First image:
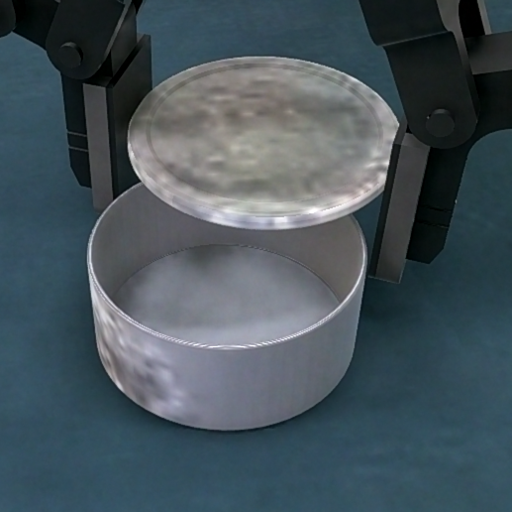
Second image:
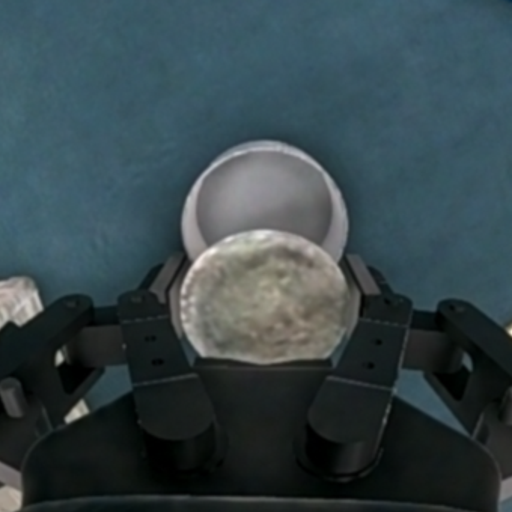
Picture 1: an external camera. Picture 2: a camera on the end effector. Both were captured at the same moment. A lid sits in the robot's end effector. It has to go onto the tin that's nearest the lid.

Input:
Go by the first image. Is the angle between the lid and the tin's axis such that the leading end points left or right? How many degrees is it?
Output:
left, 1°
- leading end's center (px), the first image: (262, 141)
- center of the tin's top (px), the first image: (225, 245)
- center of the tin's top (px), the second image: (264, 231)
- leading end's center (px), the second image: (264, 310)
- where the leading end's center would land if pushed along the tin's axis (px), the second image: (264, 299)
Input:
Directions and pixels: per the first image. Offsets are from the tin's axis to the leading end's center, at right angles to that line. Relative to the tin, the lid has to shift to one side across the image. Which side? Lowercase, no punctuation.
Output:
left
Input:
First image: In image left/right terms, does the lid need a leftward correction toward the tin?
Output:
Yes
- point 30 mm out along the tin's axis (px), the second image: (265, 265)
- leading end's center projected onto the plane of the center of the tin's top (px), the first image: (261, 170)
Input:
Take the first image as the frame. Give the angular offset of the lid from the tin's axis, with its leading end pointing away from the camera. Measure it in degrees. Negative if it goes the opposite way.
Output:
1
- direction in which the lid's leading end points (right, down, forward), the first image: [0.05, 0.69, 0.72]
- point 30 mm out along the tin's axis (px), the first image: (227, 123)
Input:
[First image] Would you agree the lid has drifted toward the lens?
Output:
No
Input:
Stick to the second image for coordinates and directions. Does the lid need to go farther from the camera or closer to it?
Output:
Closer to the camera, by 26 mm.
